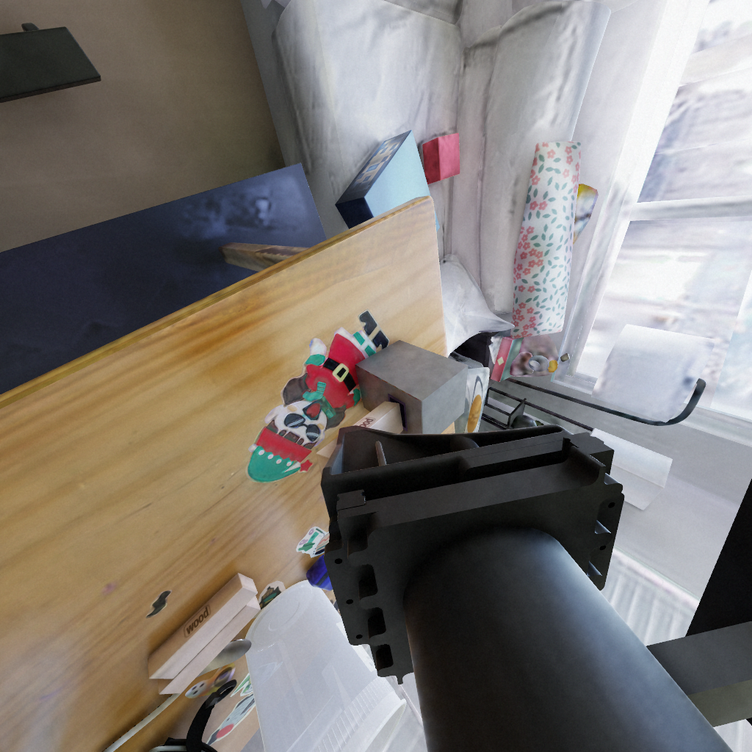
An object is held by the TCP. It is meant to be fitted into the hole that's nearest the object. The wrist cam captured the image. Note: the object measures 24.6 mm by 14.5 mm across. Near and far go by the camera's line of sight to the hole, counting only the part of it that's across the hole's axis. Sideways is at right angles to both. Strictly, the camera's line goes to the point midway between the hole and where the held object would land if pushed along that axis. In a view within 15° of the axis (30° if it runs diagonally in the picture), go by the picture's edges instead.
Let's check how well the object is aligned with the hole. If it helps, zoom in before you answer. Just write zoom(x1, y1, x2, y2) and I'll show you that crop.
zoom(320, 370, 420, 470)
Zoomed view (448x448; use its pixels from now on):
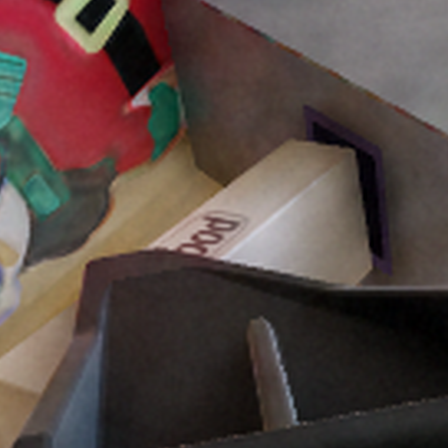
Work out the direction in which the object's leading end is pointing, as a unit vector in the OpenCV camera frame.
[0.58, -0.35, 0.73]
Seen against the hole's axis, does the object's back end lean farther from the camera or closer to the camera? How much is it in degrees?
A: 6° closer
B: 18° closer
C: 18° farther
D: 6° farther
B
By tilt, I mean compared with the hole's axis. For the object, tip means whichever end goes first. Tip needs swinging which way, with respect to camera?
Toward the camera.
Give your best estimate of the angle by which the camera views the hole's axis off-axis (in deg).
61
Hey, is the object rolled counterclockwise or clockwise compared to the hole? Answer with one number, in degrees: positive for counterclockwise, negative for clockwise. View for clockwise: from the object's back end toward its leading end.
+12
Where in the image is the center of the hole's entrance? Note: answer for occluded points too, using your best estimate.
[348, 191]
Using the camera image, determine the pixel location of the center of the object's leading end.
[331, 203]
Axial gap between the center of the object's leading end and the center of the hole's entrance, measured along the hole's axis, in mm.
5.3 mm
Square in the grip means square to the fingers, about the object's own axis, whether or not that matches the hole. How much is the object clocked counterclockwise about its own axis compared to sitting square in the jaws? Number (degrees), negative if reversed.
+1
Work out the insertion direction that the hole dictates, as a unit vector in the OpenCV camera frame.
[0.74, -0.46, 0.49]
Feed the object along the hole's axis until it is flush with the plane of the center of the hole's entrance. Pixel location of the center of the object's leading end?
[352, 187]
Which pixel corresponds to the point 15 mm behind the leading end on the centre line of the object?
[285, 243]
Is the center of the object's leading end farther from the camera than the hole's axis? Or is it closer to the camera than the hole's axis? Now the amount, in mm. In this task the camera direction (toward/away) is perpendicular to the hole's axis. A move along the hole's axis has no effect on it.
2.0 mm closer
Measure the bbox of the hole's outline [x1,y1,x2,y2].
[311, 119, 384, 261]
